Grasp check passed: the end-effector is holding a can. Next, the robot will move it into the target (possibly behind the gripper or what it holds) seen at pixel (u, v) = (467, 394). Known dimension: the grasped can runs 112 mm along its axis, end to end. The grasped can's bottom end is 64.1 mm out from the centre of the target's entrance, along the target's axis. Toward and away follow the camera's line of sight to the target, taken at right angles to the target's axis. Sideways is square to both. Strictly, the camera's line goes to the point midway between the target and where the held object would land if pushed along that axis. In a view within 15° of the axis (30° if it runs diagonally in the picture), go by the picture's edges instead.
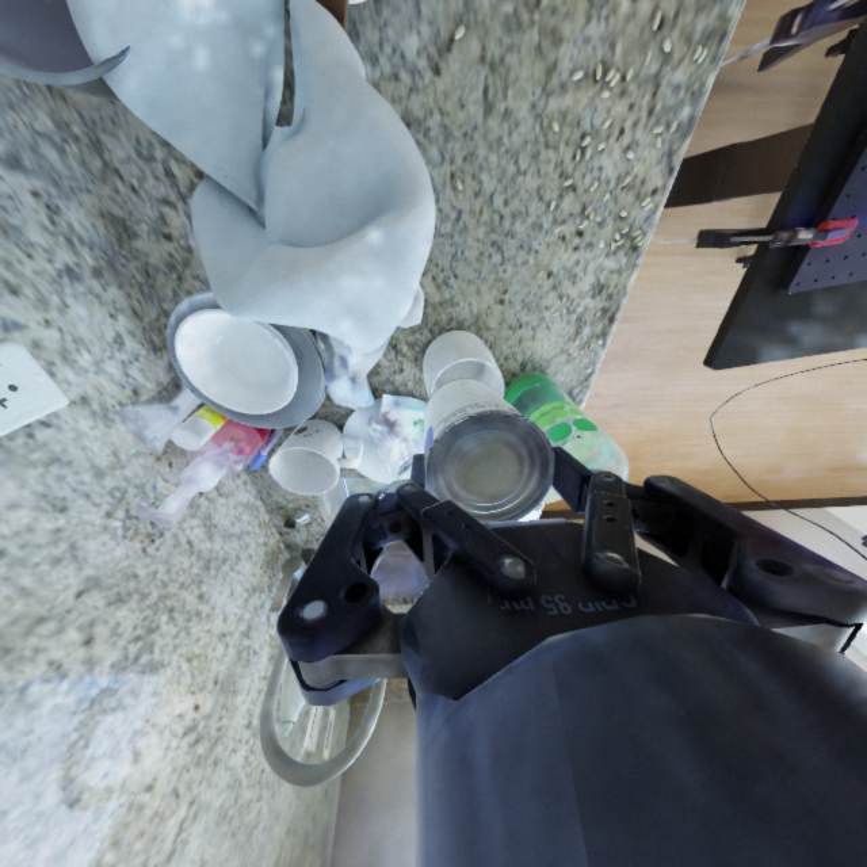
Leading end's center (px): (463, 417)
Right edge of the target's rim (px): (501, 382)
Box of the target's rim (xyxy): [432, 360, 502, 423]
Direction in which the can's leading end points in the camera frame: [-0.03, -0.35, 0.94]
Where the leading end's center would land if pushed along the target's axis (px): (454, 387)
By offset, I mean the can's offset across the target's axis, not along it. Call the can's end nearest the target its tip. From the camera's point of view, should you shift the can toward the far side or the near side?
The far side
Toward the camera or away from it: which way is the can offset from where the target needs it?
Toward
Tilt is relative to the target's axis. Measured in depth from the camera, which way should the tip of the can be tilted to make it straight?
Toward the camera
